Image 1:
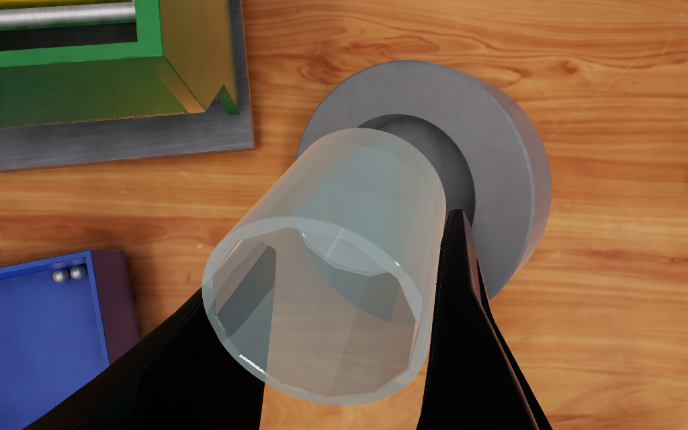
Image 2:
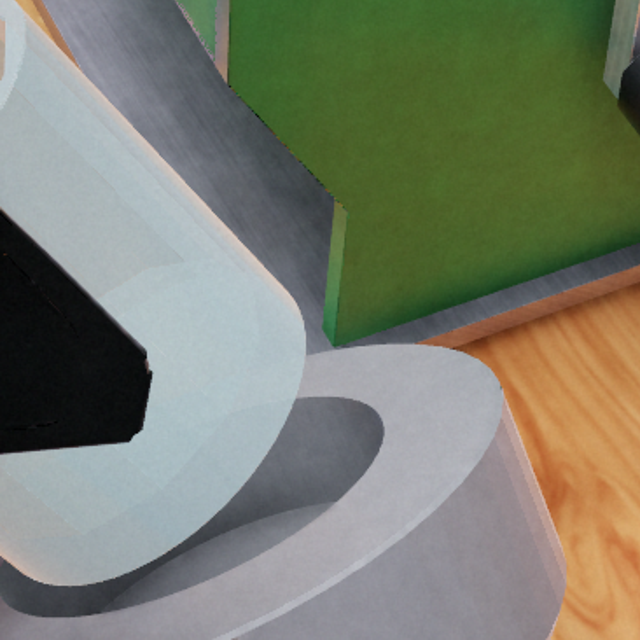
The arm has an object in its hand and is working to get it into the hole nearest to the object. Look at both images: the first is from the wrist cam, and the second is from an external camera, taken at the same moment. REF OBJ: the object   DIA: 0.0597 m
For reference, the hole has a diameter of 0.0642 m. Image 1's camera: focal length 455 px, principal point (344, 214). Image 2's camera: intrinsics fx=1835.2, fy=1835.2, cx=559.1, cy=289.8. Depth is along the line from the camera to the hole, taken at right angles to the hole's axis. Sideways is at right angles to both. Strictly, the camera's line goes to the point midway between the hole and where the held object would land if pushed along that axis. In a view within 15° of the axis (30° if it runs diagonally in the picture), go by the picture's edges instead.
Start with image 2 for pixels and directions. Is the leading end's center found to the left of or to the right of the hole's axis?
Left
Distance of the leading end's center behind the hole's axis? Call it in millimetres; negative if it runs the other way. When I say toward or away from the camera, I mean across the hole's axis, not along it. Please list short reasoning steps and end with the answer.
Image 2: leading end at (148, 421), hole at (192, 498)
Image 1: leading end at (364, 205), hole at (393, 198)
Let g be the gap along the axis, d the offset away from image 2's camera, and s the offset to the right in image 2
s ≈ -1.2 mm
In image 2 it looks 13.9 mm out along the axis: 0.93 g + 0.36 d = 13.9
In image 1 it looks 11.2 mm out along the axis: 0.48 g + 0.85 d - 0.22 s = 11.2
Solving: g = 12.8 mm, d = 5.7 mm
Final answer: 5.7
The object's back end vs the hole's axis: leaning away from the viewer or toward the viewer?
Toward
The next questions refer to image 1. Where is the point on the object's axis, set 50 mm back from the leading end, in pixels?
(327, 284)
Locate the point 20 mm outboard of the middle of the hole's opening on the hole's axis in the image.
(367, 205)
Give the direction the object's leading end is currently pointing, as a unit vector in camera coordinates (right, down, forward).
[0.25, -0.46, 0.85]
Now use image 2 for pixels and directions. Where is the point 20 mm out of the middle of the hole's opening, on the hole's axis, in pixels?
(142, 387)
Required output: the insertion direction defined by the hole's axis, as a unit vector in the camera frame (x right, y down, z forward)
[0.32, 0.89, 0.33]
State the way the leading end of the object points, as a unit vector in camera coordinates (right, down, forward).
[0.48, 0.61, 0.63]
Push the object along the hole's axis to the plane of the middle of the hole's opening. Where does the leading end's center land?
(179, 489)
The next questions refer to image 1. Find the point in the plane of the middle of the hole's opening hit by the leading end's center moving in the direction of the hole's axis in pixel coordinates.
(381, 201)
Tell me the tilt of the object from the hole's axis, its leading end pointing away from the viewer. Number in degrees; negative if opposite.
12
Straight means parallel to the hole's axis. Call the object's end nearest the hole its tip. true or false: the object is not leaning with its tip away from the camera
false
